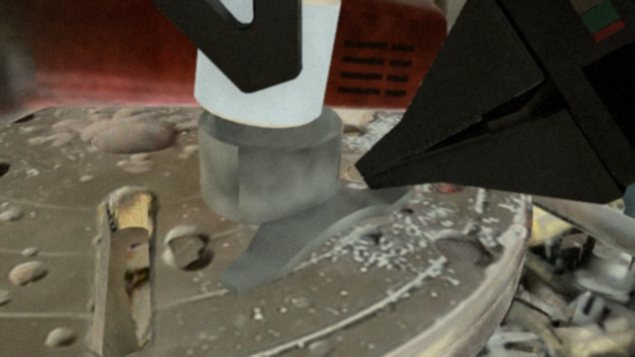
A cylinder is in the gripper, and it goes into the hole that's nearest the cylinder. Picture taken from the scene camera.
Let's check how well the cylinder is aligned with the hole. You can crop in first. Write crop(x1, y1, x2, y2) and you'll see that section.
crop(140, 0, 410, 270)
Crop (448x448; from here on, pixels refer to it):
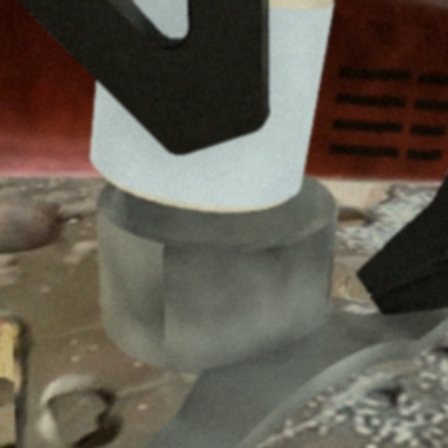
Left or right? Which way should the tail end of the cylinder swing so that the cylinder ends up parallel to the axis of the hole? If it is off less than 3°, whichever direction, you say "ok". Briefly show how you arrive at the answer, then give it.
Lower end at (196, 176)
10 mm back along its center line: (203, 117)
If it were straight, that would be at (196, 118)
The difference has a component of 7.5 px right
At about 6.28 px/mm, that's 7.5 / 6.28 = 1.2 mm
Its tail end leans asin(1.2 / 10) = 7° that way, so its lower end points left
=> Left
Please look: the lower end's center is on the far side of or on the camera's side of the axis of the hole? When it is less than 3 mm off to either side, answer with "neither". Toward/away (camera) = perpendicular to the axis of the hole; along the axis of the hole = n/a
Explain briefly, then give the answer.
Lower end at (196, 176), hole at (218, 198)
Gap along the axis ≈ 3.6 mm
Pushed straight in, it lands at (195, 197)
Its miss has a component of 1.0 px away from the camera
Scale that way ≈ 2.36 px/mm
Offset = 1.0 / 2.36 = 0.4 mm
=> neither
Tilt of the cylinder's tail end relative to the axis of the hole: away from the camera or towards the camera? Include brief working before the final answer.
Lower end at (196, 176)
10 mm back along its center line: (203, 117)
If it were straight, that would be at (196, 118)
The difference has a component of 1.1 px away from the camera
At about 2.01 px/mm, that's 1.1 / 2.01 = 0.5 mm
Its tail end leans asin(0.5 / 10) = 3° that way, so its lower end points towards the camera
=> Away
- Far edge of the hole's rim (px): (217, 160)
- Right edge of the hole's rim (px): (323, 200)
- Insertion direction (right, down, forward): [-0.05, 0.88, 0.48]
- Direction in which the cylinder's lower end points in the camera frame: [-0.17, 0.90, 0.41]
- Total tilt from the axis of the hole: 8°
